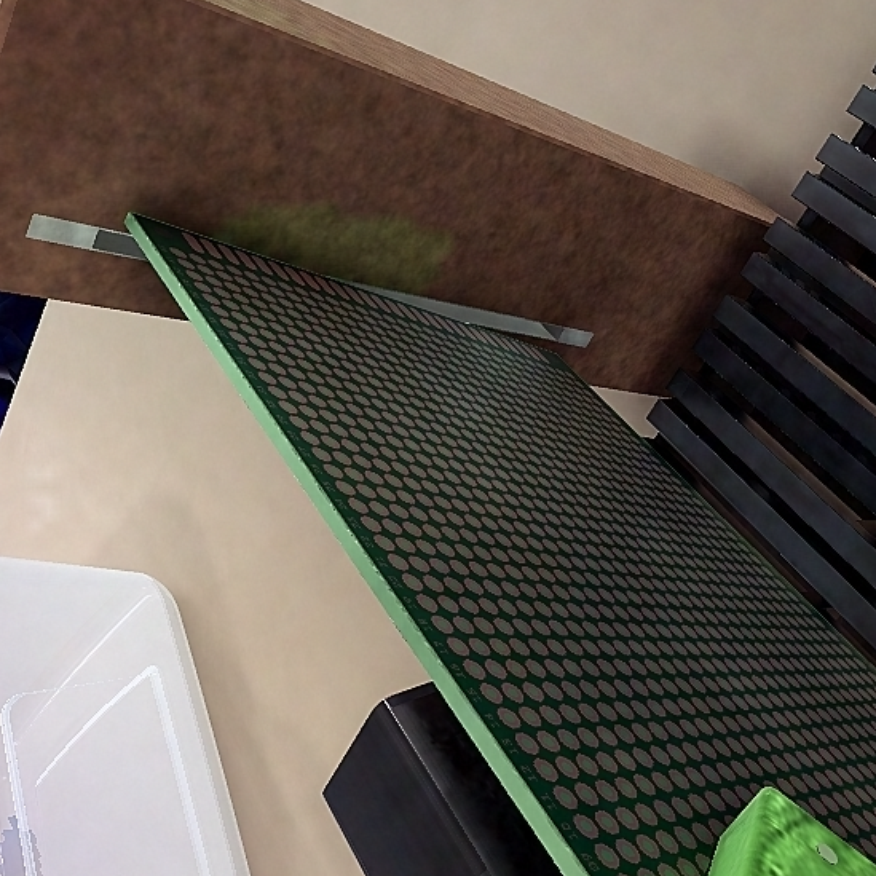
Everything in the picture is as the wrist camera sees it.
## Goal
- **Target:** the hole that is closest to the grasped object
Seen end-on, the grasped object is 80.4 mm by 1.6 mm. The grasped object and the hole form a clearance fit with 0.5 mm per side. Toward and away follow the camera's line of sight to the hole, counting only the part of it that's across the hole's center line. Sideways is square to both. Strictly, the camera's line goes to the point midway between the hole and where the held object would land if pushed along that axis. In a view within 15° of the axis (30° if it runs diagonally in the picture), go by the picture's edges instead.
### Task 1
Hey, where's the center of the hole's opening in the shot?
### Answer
(371, 295)

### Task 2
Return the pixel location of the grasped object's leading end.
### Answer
(379, 299)

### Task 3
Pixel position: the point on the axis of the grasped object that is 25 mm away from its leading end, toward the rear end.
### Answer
(468, 399)

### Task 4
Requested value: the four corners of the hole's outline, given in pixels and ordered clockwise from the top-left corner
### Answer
(98, 229), (564, 328), (557, 340), (91, 248)

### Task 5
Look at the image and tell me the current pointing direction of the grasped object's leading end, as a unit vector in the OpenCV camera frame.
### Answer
[-0.54, -0.60, 0.59]

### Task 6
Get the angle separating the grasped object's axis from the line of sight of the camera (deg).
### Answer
44

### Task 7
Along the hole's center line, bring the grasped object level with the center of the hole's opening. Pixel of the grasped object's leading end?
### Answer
(379, 298)

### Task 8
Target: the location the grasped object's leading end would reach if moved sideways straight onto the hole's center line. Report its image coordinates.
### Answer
(371, 296)

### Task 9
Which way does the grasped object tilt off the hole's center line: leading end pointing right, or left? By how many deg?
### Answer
1° left

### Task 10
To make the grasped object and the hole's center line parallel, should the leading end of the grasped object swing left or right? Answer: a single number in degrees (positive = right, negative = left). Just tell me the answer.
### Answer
1

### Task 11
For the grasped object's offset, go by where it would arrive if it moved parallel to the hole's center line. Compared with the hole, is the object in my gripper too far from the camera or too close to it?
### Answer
It's too far from the camera.

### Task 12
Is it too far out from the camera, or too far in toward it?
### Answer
Too far out from the camera, 2 mm.

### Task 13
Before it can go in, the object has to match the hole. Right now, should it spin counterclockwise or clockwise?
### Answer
counterclockwise

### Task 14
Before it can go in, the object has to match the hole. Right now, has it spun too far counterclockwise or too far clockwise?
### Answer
clockwise

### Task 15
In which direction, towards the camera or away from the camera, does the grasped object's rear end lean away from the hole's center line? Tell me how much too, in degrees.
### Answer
0°

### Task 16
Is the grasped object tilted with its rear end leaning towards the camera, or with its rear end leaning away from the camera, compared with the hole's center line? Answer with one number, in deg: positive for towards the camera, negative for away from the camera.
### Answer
0

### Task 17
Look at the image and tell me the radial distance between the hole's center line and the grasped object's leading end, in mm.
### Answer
2
